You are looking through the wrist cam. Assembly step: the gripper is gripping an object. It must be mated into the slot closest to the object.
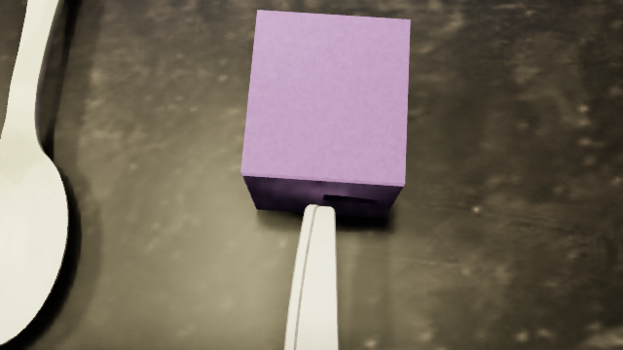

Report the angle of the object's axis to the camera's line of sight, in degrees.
78°

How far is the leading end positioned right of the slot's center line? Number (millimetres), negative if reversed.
-6.9

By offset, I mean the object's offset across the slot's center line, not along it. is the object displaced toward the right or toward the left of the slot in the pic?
toward the left

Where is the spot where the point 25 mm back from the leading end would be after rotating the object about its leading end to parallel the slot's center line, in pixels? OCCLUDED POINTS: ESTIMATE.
[313, 315]

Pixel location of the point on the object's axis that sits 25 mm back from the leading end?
[312, 315]

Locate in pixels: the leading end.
[320, 206]

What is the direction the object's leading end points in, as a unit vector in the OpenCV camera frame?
[0.07, -0.96, 0.26]

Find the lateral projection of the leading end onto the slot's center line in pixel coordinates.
[349, 209]

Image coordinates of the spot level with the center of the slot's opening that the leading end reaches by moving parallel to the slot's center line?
[321, 196]

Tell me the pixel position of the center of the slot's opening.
[350, 199]

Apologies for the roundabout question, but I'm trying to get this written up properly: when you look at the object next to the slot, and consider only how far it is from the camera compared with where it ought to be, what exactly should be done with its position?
Move it farther from the camera

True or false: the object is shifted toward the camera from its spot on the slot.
True
